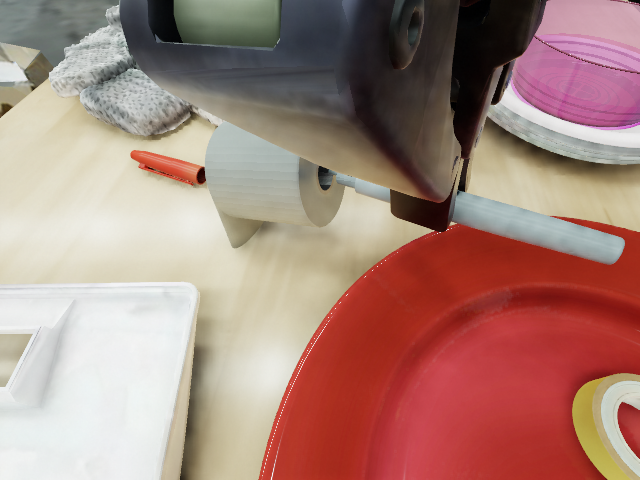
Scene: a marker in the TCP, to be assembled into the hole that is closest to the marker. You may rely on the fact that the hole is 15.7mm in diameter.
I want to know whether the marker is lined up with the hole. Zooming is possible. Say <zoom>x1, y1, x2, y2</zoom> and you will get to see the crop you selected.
<zoom>290, 110, 390, 210</zoom>
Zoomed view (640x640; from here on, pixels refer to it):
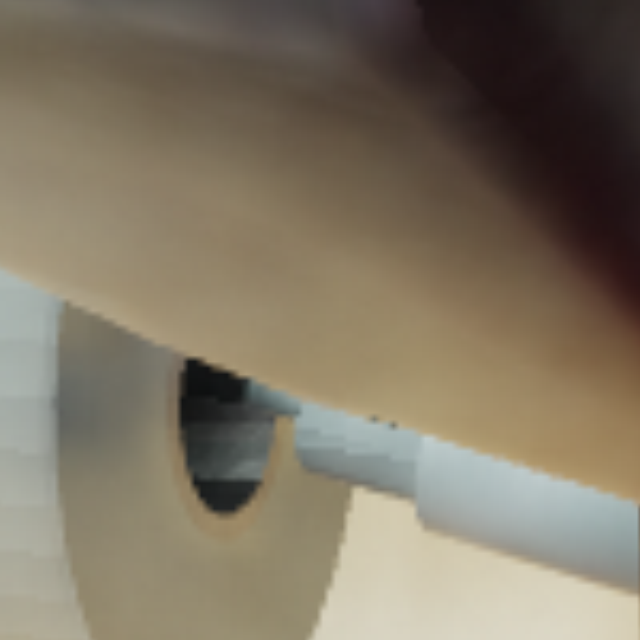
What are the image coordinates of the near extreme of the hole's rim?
[179, 401]
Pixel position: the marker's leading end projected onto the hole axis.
[246, 403]
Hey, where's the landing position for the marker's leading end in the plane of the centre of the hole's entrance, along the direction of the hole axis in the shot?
[231, 387]
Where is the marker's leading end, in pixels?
[247, 388]
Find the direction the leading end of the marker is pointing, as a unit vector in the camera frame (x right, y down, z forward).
[-0.83, -0.33, 0.45]
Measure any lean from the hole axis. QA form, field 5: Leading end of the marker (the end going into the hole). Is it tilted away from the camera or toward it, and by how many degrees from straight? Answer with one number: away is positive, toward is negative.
4°
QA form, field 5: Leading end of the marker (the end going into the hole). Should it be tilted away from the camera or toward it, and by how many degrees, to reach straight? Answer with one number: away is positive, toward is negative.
-4°
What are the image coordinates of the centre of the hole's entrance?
[230, 402]
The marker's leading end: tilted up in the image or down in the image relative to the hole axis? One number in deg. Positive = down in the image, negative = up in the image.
-12
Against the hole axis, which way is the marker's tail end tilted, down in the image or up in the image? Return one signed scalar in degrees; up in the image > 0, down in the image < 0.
-12
